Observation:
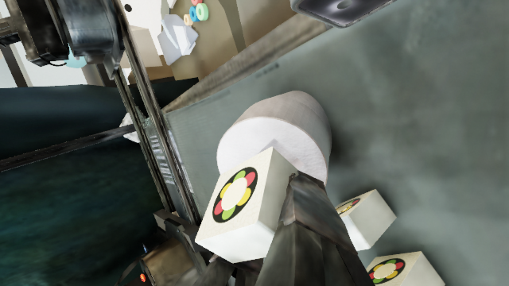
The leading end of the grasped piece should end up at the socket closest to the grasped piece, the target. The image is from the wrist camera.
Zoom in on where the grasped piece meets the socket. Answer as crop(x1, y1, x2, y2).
crop(150, 30, 400, 280)
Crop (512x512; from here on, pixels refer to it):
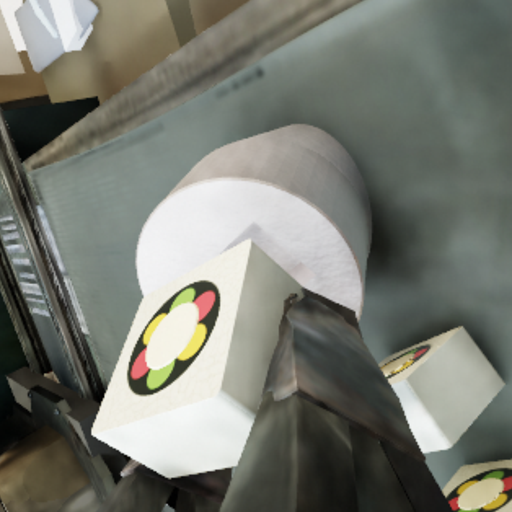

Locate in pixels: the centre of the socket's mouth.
(242, 287)

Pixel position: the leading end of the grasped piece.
(223, 294)

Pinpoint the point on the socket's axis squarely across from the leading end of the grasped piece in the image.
(211, 356)

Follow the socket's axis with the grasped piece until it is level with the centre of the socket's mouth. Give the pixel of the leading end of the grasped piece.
(254, 232)

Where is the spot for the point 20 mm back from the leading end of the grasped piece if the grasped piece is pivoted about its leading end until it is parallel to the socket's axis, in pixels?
(197, 348)

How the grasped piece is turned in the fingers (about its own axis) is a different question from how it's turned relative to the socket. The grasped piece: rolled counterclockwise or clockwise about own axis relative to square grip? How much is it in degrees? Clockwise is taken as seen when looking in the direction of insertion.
11 degrees clockwise

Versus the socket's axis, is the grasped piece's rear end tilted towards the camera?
no

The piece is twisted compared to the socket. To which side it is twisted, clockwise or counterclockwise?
Clockwise

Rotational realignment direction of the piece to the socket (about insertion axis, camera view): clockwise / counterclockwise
counterclockwise

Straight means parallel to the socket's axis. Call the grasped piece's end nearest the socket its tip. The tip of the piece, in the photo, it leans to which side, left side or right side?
left

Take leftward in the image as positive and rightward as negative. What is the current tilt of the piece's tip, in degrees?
9°

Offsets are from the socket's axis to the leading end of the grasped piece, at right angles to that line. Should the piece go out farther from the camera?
Yes

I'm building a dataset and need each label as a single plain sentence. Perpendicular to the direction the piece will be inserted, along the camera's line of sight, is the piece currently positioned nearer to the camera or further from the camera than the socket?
It is positioned nearer to the camera.
